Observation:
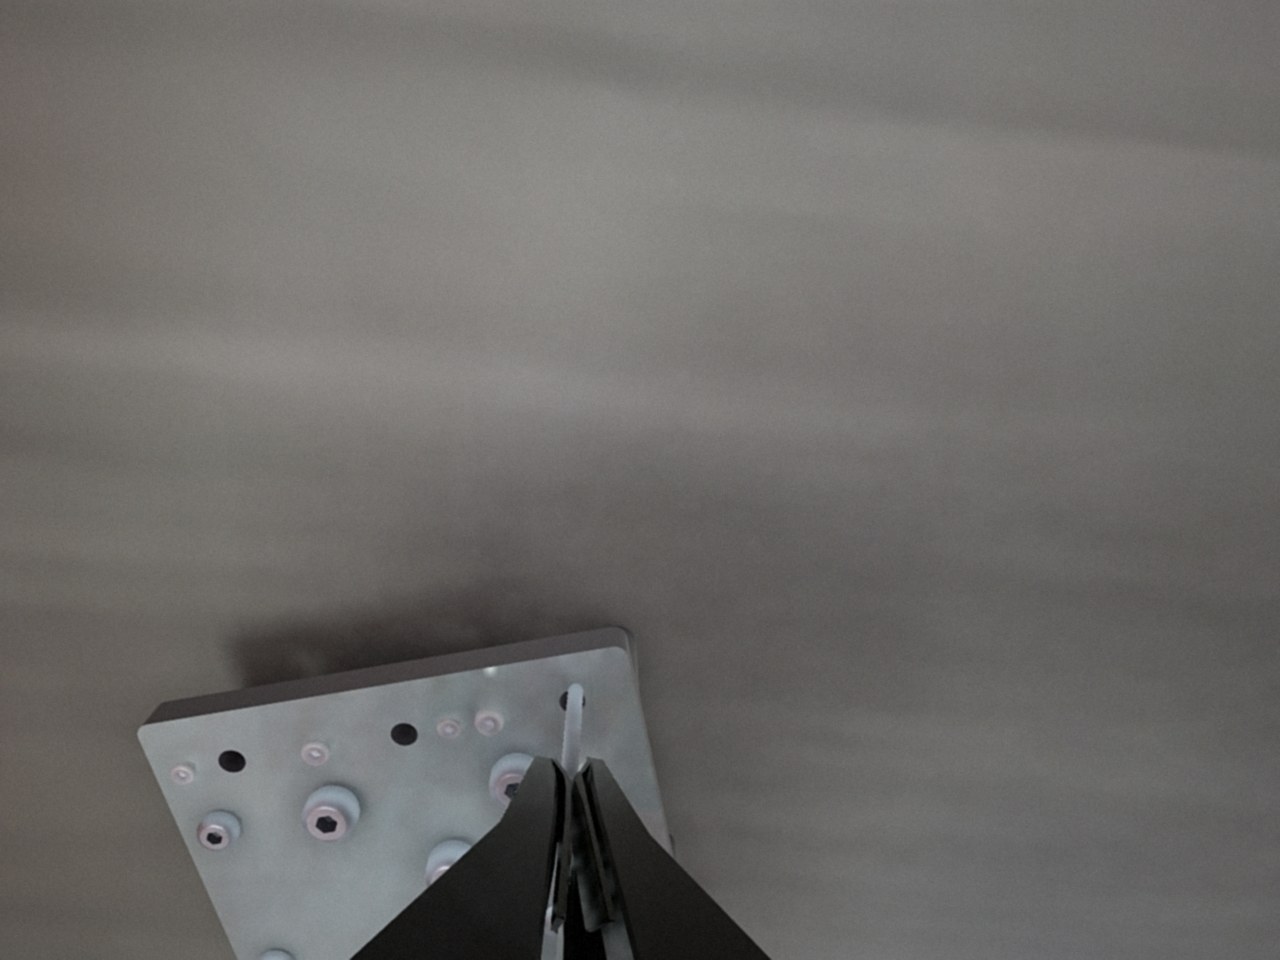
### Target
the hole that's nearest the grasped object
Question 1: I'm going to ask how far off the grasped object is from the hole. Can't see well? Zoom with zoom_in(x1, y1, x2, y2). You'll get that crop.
zoom_in(490, 630, 640, 780)
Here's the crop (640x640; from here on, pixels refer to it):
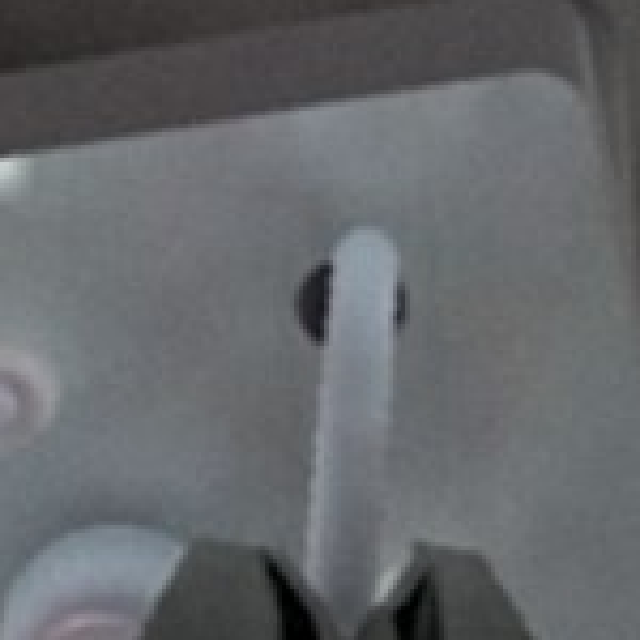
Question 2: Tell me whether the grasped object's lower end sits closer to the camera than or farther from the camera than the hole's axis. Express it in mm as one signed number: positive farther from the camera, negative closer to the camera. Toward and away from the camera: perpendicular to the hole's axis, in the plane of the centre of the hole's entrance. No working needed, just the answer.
-4.9
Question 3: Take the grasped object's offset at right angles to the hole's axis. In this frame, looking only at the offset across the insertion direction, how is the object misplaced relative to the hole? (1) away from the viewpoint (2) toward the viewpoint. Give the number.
2
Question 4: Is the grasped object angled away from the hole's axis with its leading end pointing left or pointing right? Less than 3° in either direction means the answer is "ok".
ok
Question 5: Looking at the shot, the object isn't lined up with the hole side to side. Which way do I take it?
Left
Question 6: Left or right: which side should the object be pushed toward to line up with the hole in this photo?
left
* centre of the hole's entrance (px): (351, 305)
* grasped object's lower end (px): (365, 251)
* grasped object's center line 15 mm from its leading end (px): (353, 426)
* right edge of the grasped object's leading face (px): (398, 253)
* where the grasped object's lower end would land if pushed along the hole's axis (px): (367, 227)
